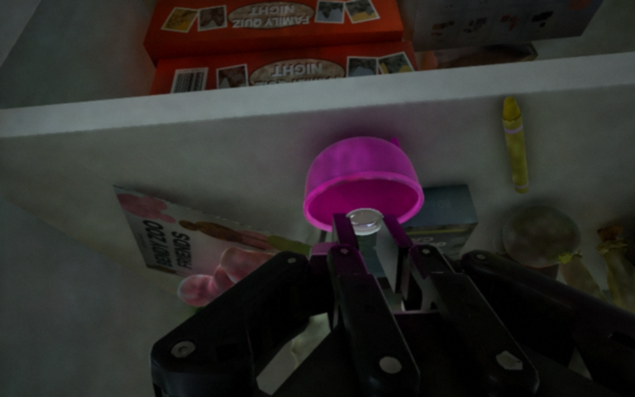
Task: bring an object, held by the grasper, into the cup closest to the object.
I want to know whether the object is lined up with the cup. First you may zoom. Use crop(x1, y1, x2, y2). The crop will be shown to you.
crop(240, 100, 450, 310)
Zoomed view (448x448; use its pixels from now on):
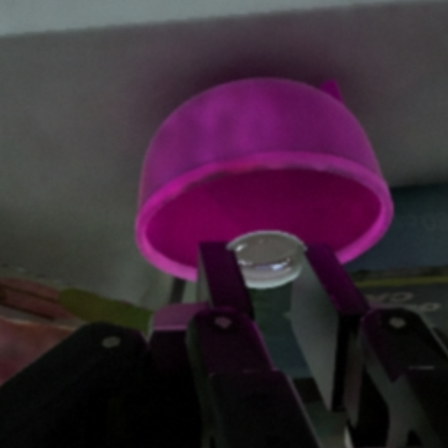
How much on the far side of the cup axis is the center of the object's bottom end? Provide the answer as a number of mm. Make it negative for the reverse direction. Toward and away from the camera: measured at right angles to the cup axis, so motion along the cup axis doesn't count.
+0.5
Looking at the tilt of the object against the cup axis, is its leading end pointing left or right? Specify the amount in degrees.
0°
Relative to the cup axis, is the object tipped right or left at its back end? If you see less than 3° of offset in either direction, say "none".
none
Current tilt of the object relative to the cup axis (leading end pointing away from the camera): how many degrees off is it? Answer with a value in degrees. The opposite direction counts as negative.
+3
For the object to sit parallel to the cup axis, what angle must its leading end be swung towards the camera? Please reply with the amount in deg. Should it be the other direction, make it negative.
+3
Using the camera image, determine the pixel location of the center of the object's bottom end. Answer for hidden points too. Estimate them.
(262, 247)
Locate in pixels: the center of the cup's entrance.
(263, 233)
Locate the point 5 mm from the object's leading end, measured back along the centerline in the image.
(264, 266)
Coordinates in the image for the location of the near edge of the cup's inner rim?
(255, 170)
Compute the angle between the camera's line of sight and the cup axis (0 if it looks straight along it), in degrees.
63
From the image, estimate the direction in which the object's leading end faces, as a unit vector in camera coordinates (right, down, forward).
[-0.03, -0.84, 0.54]
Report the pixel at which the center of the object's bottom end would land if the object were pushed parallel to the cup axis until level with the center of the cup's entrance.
(261, 234)
